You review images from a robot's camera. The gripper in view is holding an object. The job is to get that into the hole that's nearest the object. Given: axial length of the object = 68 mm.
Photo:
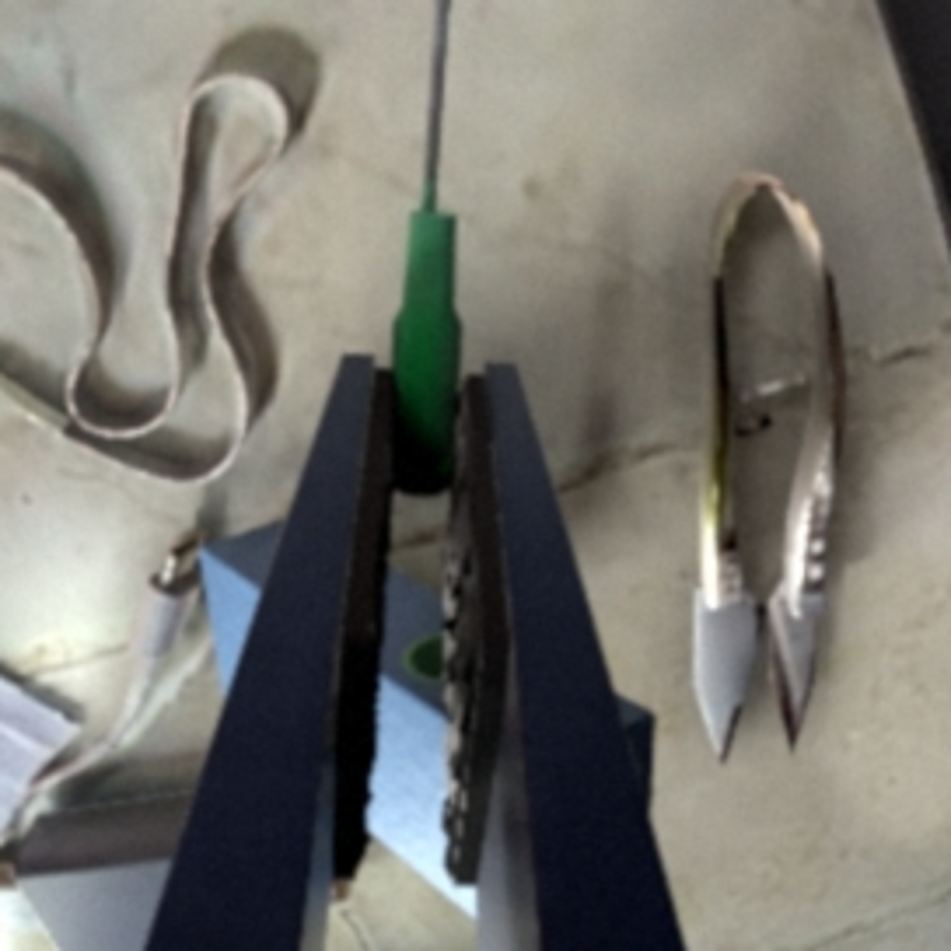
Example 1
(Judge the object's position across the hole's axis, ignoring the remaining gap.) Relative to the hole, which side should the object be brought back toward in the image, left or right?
Right
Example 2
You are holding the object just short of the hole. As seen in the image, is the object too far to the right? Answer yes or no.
No
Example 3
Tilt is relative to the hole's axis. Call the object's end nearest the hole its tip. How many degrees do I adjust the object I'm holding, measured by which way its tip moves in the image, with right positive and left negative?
7°
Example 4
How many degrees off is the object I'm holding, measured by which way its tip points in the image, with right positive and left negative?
-7°
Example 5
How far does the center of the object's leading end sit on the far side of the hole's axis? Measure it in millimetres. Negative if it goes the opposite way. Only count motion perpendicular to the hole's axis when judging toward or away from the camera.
-6
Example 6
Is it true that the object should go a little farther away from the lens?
Yes
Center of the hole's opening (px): [453, 657]
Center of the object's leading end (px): [419, 488]
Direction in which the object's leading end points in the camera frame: [-0.04, 0.95, 0.31]
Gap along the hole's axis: 26 mm
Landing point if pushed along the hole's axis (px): [433, 682]
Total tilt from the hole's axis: 7 deg
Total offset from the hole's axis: 6 mm
